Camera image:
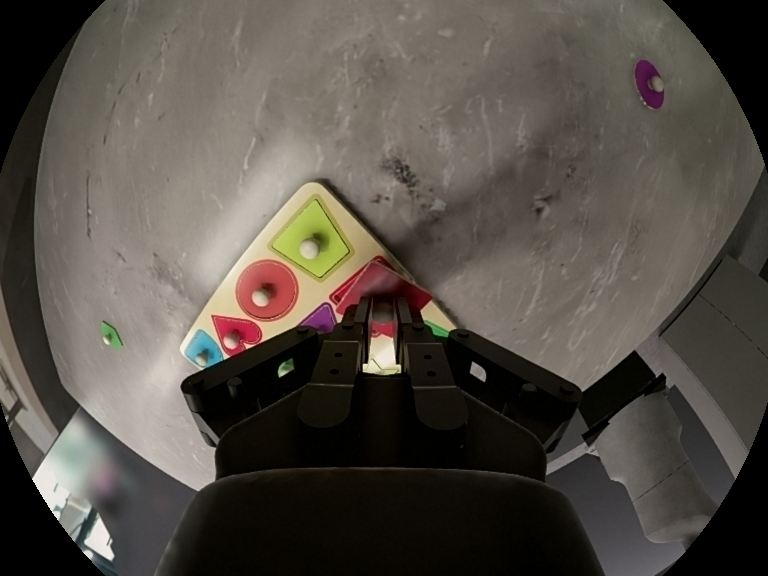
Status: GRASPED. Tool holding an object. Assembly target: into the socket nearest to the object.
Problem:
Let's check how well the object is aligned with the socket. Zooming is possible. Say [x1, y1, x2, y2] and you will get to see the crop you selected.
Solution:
[300, 190, 490, 380]
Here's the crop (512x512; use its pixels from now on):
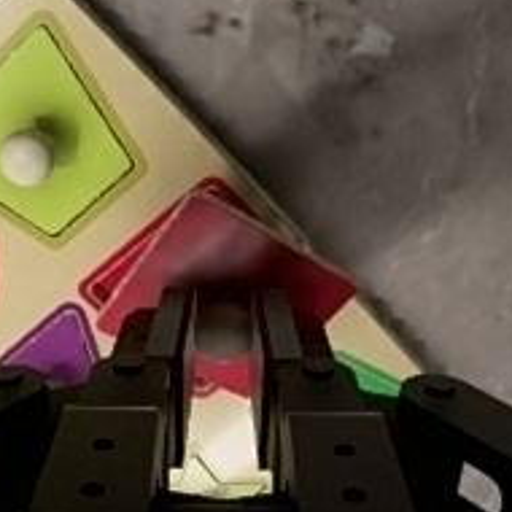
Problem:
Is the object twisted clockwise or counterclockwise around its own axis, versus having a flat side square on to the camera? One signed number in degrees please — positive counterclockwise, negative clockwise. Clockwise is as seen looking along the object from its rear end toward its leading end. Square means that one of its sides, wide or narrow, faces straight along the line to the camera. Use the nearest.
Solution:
-33
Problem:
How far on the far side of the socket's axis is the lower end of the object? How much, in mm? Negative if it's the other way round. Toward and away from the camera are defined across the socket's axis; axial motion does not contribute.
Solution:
-13.9
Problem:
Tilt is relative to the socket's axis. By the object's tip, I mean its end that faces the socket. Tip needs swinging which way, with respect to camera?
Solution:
Away from the camera.
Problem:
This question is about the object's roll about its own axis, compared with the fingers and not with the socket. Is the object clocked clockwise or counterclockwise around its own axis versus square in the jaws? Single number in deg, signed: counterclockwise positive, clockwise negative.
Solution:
-32
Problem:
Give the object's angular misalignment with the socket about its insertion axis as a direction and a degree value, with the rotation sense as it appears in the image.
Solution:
anticlockwise 15 deg
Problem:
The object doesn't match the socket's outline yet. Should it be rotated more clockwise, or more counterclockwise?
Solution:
It should be rotated more clockwise.
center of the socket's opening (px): [206, 297]
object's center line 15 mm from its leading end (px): [223, 347]
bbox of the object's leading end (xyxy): [94, 183, 360, 391]
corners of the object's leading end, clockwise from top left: [193, 183], [360, 279], [248, 391], [94, 318]
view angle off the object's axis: 40°
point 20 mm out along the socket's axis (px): [203, 342]
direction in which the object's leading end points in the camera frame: [0.01, -0.61, 0.79]
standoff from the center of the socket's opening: 23.4 mm
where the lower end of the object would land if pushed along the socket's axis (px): [225, 249]
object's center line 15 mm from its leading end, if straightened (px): [223, 338]
